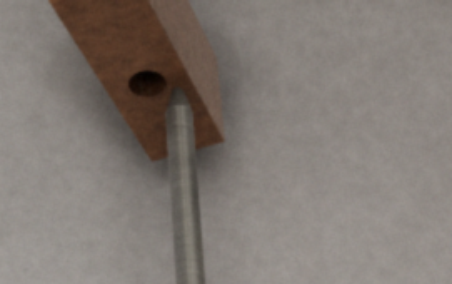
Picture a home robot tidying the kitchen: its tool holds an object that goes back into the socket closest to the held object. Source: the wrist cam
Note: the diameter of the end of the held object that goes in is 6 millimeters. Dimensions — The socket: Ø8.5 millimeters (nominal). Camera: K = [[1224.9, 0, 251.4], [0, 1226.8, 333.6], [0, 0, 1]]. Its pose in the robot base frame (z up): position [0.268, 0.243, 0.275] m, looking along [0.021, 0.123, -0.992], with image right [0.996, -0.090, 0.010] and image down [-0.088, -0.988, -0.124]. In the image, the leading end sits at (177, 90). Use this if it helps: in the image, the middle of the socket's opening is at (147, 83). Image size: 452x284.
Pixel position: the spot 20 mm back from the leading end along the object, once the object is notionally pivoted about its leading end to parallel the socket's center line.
(182, 160)
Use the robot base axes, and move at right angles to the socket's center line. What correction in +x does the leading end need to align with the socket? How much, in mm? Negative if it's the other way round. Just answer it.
-6.5
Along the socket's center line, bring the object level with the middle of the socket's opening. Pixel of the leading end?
(177, 87)
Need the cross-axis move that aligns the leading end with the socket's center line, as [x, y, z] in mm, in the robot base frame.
[-6.5, 0.8, 1.8]
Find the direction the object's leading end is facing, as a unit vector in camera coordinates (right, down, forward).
[-0.08, -0.85, 0.52]
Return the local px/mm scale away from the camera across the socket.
3.1
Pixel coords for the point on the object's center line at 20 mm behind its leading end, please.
(182, 159)
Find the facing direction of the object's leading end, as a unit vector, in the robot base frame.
[0.00, 0.91, -0.41]
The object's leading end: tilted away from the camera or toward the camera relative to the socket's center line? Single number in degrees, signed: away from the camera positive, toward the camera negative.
+1.0
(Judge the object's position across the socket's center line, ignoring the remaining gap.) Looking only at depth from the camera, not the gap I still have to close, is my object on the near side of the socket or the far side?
It's on the far side.
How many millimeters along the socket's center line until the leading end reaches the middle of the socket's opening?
0.9 mm
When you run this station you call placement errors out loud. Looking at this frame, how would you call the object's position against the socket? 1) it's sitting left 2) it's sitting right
2
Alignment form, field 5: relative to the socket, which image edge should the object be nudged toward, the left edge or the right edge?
Left edge
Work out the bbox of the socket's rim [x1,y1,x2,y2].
[128, 70, 166, 96]
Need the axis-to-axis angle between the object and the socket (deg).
1.0°
